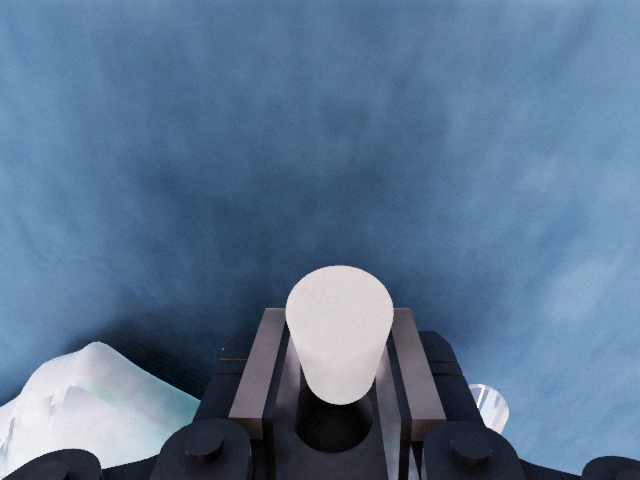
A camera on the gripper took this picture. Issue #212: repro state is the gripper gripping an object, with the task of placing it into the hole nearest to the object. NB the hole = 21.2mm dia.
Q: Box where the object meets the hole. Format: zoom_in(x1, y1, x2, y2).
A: zoom_in(180, 200, 460, 480)
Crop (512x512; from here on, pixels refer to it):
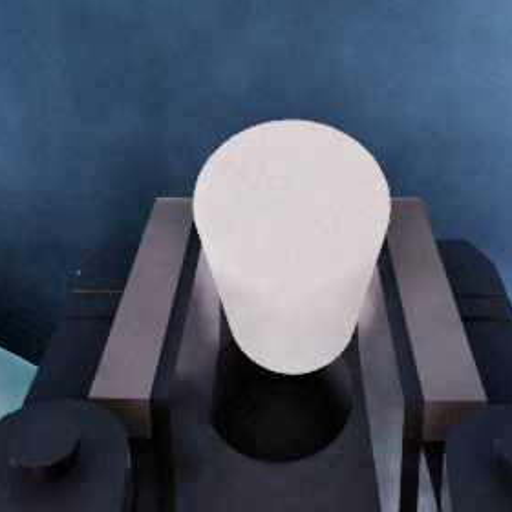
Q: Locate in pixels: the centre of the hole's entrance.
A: [278, 388]
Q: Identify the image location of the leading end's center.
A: [292, 313]
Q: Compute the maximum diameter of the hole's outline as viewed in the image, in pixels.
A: 150 px
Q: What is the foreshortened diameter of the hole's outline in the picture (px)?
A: 138 px
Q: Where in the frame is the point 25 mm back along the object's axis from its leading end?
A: [291, 207]
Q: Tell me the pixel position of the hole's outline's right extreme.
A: [353, 388]
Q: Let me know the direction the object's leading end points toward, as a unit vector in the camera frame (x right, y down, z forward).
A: [0.04, 0.65, 0.76]
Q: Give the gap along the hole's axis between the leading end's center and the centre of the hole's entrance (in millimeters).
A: 20 mm
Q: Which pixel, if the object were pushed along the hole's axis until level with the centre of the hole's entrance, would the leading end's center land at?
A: [293, 400]
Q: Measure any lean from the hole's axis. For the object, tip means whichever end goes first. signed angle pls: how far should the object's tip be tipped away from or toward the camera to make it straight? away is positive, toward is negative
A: -10.3°
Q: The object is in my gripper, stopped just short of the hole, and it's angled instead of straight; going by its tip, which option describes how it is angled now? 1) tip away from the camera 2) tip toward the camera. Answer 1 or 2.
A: 1
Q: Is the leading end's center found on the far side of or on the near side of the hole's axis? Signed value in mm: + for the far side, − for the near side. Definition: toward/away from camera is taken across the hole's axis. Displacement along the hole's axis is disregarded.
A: -2
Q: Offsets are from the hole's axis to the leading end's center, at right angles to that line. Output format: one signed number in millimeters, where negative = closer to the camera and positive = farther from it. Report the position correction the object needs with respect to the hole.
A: 2
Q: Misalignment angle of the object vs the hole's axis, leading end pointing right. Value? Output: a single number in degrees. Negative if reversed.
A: 0.0
